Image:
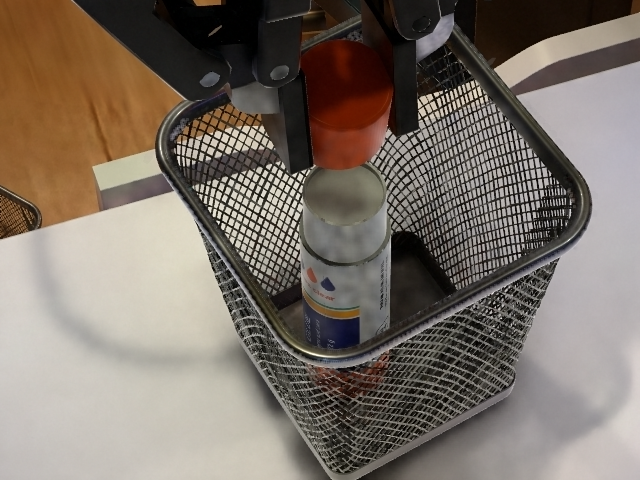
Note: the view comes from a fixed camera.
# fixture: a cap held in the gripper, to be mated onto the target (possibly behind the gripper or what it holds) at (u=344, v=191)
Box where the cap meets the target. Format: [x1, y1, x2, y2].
[210, 20, 460, 270]
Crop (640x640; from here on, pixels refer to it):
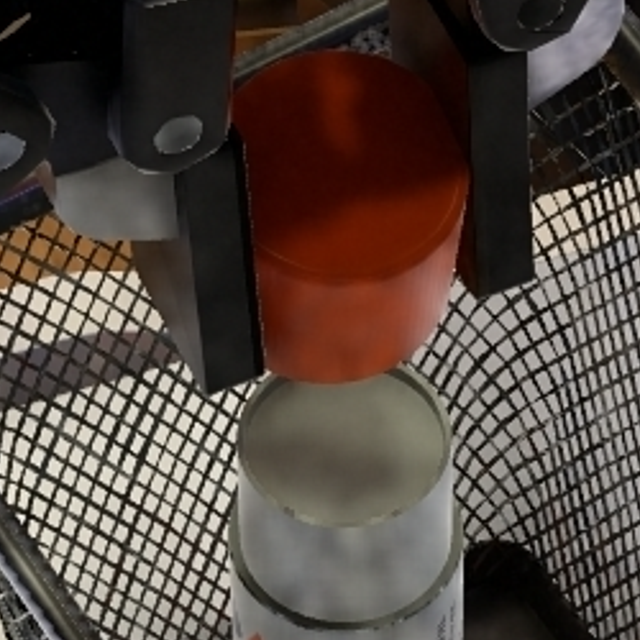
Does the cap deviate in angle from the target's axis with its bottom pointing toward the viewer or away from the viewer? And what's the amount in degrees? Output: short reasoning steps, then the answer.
Bottom at (324, 268)
20 mm back along its center line: (336, 185)
If it were straight, that would be at (321, 154)
The difference has a component of 29.0 px toward the viewer
At about 7.69 px/mm, that's 29.0 / 7.69 = 3.8 mm
Its tail end leans asin(3.8 / 20) = 11° that way, so its bottom points away from the viewer
=> away, 11 deg
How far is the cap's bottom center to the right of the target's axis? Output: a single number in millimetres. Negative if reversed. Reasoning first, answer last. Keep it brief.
Bottom at (324, 268), target at (344, 437)
Gap along the axis ≈ 24.8 mm
Pushed straight on, it lands at (327, 400)
Its miss has a component of 16.2 px to the left
Scale that way ≈ 9.02 px/mm
Offset = 16.2 / 9.02 = 1.8 mm
=> -1.8
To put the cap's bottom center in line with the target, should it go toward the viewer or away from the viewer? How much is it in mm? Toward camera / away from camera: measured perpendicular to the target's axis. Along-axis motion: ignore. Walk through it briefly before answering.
Bottom at (324, 268), target at (344, 437)
Gap along the axis ≈ 24.8 mm
Pushed straight on, it lands at (327, 400)
Its miss has a component of 37.5 px away from the viewer
Scale that way ≈ 7.42 px/mm
Offset = 37.5 / 7.42 = 5.1 mm
=> toward, 5.1 mm
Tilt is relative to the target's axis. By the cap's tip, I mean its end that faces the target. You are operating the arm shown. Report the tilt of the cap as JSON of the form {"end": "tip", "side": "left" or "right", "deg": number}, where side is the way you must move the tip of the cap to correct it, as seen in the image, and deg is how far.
{"end": "tip", "side": "right", "deg": 4}
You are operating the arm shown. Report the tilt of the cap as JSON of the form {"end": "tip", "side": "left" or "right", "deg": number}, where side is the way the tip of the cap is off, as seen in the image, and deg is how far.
{"end": "tip", "side": "left", "deg": 4}
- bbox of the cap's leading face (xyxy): [197, 153, 451, 384]
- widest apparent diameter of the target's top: 217 px
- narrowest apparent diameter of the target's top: 176 px
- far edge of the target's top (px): (342, 349)
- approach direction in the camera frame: [0.02, 0.54, 0.84]
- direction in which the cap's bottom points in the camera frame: [-0.05, 0.38, 0.92]
